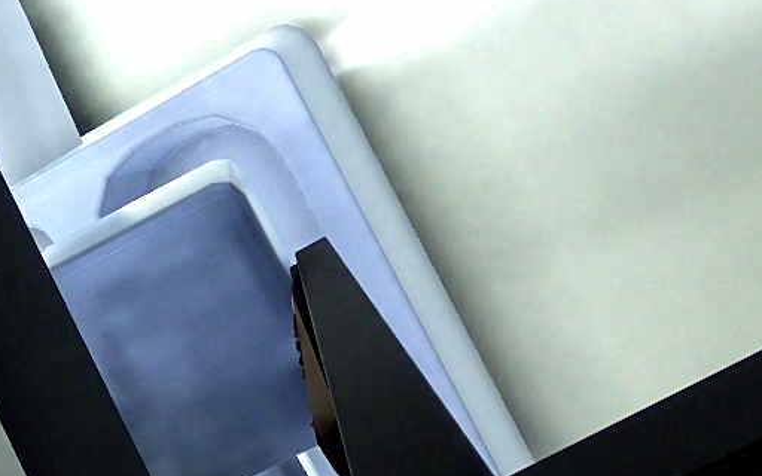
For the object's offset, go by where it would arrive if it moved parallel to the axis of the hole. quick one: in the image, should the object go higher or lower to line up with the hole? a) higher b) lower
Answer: b

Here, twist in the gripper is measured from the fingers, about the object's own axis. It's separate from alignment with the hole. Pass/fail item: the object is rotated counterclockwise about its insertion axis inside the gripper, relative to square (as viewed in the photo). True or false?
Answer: False

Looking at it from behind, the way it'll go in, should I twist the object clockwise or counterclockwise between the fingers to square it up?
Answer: counterclockwise

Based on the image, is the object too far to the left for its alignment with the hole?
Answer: No

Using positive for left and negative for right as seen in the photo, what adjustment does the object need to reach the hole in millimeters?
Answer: +13 mm

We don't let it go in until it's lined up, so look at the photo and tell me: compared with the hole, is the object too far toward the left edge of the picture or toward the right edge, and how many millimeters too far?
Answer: Toward the right edge, 13 mm

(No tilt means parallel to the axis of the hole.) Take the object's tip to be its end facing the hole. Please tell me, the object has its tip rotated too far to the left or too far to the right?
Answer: Too far to the left.
